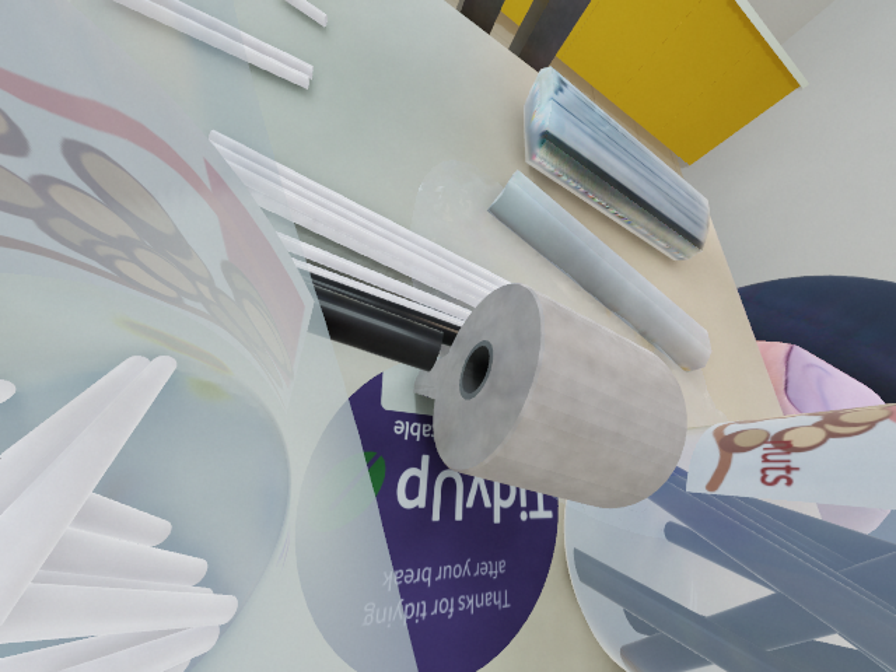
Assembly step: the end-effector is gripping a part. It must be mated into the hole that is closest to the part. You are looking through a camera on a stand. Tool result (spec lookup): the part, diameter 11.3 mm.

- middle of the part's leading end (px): (434, 351)
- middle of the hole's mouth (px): (475, 369)
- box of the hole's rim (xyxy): [462, 345, 489, 393]
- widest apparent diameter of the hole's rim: 50 px
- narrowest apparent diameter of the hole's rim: 22 px
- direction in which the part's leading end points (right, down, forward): [0.92, 0.34, 0.21]
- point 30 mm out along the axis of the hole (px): (371, 328)
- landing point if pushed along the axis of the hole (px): (474, 367)
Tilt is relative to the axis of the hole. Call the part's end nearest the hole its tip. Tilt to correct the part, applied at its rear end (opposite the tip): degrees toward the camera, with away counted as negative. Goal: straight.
6°
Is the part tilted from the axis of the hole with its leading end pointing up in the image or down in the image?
up
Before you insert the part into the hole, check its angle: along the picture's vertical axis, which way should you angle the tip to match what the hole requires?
Down
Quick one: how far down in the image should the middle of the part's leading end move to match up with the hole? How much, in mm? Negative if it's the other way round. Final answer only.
0
